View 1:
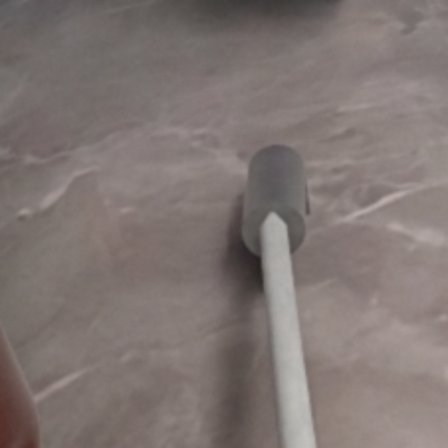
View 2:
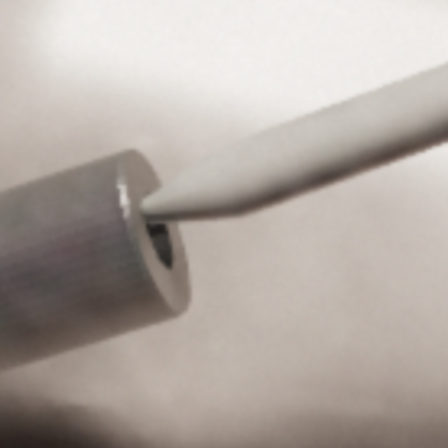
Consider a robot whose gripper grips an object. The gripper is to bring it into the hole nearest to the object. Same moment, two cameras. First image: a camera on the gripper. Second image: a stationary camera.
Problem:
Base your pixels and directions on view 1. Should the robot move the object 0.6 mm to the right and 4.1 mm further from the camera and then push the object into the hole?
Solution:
No. Tilt the object's rear end 3° to the left, pivoting on its leading end. Then make that move, and push it straight in.
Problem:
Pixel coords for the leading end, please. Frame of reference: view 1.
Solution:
(271, 215)
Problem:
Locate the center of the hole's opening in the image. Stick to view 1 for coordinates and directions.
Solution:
(273, 231)
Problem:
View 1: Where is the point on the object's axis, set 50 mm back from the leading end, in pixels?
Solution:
(284, 334)
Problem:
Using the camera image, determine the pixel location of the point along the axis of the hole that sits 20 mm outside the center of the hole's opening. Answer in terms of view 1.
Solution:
(272, 272)
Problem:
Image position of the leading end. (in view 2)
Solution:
(142, 214)
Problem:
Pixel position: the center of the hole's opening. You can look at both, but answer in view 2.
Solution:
(158, 231)
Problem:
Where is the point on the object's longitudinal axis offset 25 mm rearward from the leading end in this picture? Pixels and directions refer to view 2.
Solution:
(414, 114)
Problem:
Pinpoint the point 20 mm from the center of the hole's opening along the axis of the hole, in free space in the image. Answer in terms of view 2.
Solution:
(374, 162)
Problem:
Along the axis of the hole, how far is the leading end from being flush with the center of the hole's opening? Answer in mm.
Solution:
0.1 mm
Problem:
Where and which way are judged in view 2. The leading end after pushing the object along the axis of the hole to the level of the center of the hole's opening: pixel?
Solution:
(141, 214)
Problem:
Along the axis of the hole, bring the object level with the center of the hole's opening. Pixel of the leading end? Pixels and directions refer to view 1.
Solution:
(271, 215)
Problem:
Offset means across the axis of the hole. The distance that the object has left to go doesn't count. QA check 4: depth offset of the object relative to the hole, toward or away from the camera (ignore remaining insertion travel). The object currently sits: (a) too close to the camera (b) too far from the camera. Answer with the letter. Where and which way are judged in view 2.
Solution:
a
